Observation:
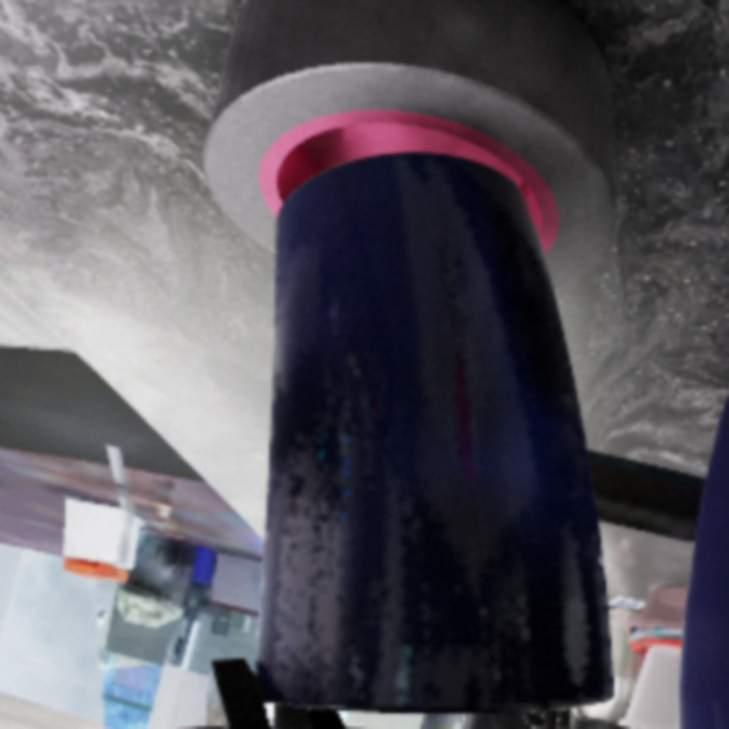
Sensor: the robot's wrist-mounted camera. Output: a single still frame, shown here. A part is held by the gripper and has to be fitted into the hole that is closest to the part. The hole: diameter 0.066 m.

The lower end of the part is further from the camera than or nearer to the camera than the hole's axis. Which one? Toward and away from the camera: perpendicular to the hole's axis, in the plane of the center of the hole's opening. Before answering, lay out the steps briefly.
Leading end at [402, 217], hole at [407, 207]
Gap along the axis ≈ 9.9 mm
Pushed straight in, it lands at [406, 183]
Its miss has a component of 23.2 px nearer to the camera
Scale that way ≈ 2.24 px/mm
Offset = 23.2 / 2.24 = 10.4 mm
=> Nearer
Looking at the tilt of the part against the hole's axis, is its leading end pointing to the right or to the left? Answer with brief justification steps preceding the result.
Leading end at [402, 217]
50 mm back along its center line: [426, 425]
If it were straight, that would be at [372, 416]
The difference has a component of 55.2 px to the right
At about 4.66 px/mm, that's 55.2 / 4.66 = 11.8 mm
Its tail end leans asin(11.8 / 50) = 14° that way, so its leading end points to the left
=> Left
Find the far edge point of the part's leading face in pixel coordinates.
[394, 271]
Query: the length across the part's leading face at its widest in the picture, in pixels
253
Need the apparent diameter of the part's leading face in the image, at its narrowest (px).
123
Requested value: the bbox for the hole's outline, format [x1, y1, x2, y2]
[276, 123, 540, 273]
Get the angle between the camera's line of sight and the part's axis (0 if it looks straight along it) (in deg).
61
